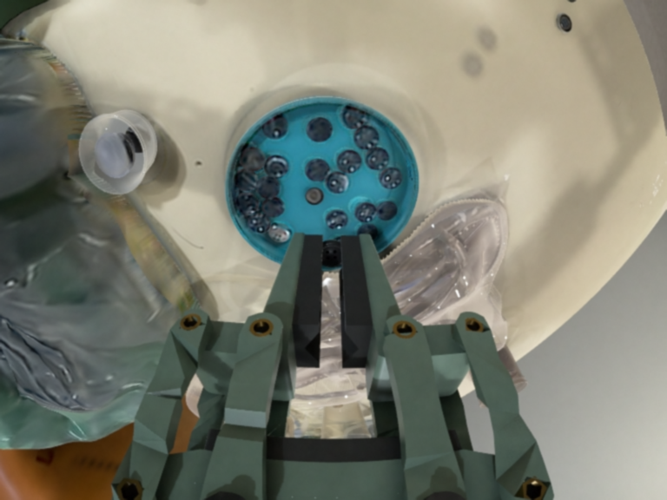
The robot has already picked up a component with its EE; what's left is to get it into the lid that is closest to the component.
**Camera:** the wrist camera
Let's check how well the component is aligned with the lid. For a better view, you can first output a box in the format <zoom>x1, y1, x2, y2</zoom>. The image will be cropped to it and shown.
<zoom>80, 20, 440, 380</zoom>
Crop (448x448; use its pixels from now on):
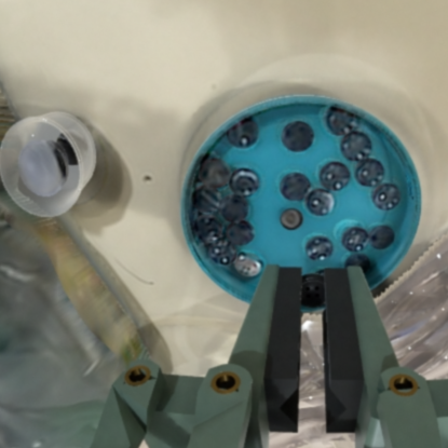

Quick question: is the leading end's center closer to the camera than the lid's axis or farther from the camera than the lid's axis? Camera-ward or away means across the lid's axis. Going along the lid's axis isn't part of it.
farther

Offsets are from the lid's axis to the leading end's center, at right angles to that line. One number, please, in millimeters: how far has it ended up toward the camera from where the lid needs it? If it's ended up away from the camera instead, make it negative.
-6.6 mm

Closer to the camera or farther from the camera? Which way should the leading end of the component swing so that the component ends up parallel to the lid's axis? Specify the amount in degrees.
5° closer
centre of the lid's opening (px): [303, 221]
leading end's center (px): [312, 287]
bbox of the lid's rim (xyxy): [184, 103, 417, 310]
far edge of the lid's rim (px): [316, 309]
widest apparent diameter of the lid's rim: 234 px
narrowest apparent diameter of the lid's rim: 206 px
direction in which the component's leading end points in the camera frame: [0.00, -0.56, 0.83]
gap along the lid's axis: 35.4 mm
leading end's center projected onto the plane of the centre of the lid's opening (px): [304, 235]
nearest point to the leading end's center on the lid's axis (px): [311, 272]
